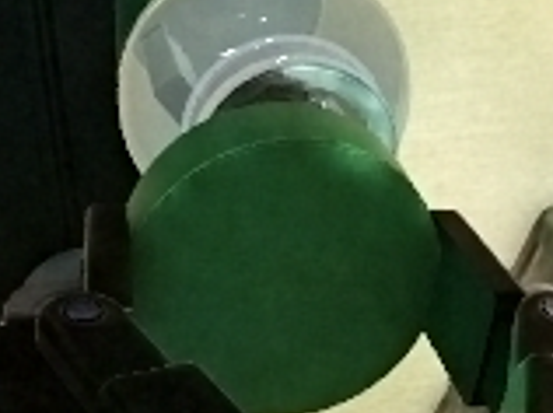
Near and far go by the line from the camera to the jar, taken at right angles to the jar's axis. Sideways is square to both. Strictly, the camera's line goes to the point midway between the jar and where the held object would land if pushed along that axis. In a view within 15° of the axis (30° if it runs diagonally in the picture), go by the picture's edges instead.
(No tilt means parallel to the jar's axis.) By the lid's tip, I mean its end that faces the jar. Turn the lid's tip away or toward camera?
toward
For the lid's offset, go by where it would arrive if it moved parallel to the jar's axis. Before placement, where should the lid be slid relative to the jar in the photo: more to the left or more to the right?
It should be slid more to the right.
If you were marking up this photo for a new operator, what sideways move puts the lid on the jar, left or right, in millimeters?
Right, 12.0 mm
